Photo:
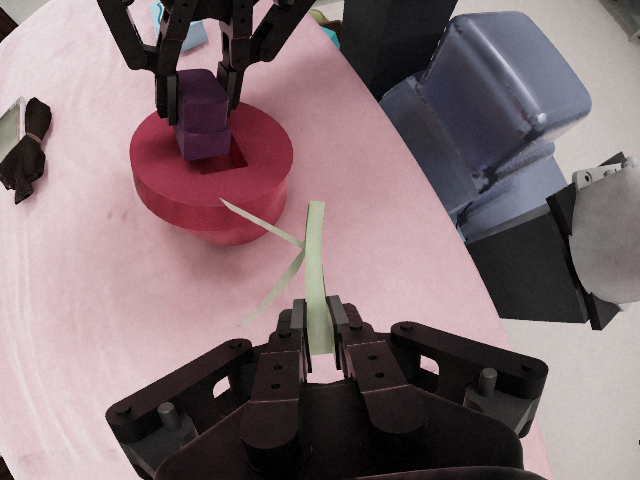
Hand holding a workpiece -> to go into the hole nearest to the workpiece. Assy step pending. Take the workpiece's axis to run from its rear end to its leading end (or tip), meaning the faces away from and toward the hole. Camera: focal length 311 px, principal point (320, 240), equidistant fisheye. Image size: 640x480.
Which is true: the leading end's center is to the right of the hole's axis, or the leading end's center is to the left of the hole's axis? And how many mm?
Left, 12.4 mm

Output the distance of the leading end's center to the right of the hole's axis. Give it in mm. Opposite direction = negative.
-12.4

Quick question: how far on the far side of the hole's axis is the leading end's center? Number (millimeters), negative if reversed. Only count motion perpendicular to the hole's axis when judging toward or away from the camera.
-0.4

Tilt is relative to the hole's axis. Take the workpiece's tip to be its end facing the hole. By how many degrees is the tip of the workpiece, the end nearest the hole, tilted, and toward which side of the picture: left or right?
2° to the right

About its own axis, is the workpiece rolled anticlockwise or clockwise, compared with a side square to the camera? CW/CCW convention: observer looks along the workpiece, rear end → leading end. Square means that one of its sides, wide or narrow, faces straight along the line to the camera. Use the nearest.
Anticlockwise

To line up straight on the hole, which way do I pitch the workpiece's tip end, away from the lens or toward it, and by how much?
Away from the lens, 6°

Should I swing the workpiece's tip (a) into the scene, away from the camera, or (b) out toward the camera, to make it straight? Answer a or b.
a

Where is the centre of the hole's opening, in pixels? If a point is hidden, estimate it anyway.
(212, 140)

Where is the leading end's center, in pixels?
(196, 132)

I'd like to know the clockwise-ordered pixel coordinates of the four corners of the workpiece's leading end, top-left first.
(169, 115), (206, 110), (229, 153), (184, 161)

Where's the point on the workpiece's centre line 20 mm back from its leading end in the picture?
(197, 109)

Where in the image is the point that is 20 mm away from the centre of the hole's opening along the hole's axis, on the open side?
(214, 119)

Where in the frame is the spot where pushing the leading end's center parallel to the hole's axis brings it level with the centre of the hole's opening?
(196, 140)
